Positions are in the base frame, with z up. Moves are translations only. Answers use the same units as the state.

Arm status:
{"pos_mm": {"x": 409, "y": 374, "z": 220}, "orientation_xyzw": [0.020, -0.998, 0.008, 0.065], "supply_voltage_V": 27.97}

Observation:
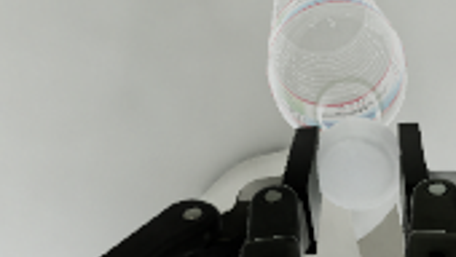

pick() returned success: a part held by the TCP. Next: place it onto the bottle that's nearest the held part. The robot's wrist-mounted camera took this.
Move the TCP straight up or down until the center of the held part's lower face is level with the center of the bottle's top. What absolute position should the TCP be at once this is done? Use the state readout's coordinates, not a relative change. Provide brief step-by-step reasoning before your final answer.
Now at {"x": 409, "y": 374, "z": 220}
Move by {"x": 0, "y": 0, "z": -27}
x: 409 + 0 = 409
y: 374 + 0 = 374
z: 220 - 27 = 193
=> {"x": 409, "y": 374, "z": 193}
